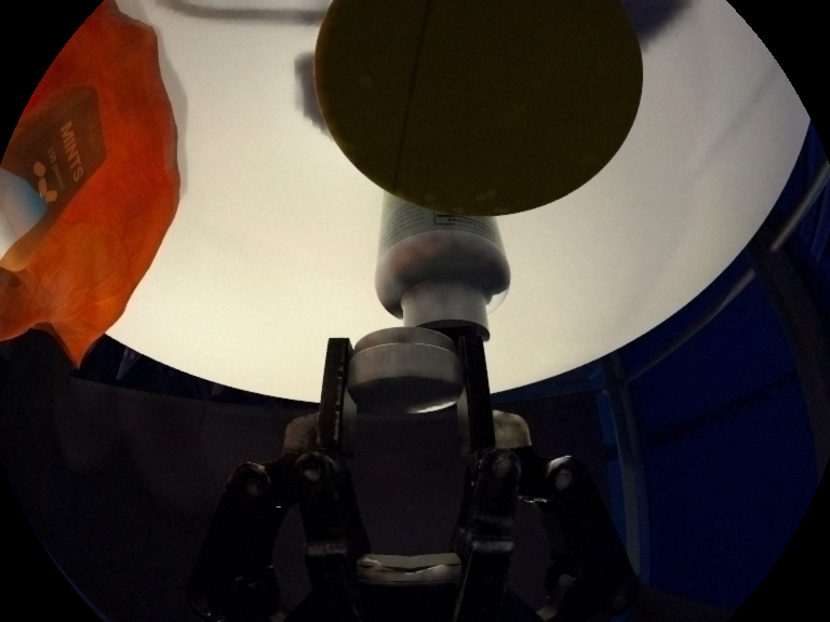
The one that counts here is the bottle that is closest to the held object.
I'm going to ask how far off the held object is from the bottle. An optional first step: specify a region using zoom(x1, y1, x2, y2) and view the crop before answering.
zoom(190, 170, 510, 490)
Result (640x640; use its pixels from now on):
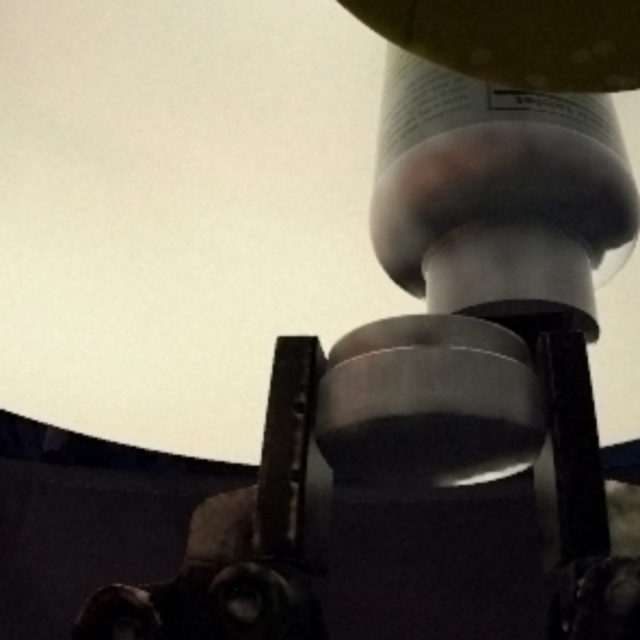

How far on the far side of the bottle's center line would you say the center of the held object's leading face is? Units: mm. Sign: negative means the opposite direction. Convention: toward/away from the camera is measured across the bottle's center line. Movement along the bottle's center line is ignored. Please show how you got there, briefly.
Leading end at (429, 366), bottle at (513, 342)
Gap along the axis ≈ 4.8 mm
Pushed straight on, it lands at (429, 342)
Its miss has a component of 1.9 px toward the camera
Scale that way ≈ 2.36 px/mm
Offset = 1.9 / 2.36 = 0.8 mm
Final answer: -0.8

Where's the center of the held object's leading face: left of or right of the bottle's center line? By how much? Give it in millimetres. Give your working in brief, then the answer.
Leading end at (429, 366), bottle at (513, 342)
Gap along the axis ≈ 4.8 mm
Pushed straight on, it lands at (429, 342)
Its miss has a component of 83.8 px left
Scale that way ≈ 5.5 px/mm
Offset = 83.8 / 5.5 = 15.2 mm
Final answer: Left, 15.2 mm

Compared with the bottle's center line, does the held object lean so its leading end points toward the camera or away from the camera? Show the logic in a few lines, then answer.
If it were straight, the held object would be seen about 67° from end-on
It's seen about 63° from end-on
Its tail end leans 67 - 63 = 4° toward the camera, so its leading end points away from the camera
Final answer: Away

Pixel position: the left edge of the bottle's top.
(425, 344)

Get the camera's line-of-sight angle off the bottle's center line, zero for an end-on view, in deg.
65 degrees
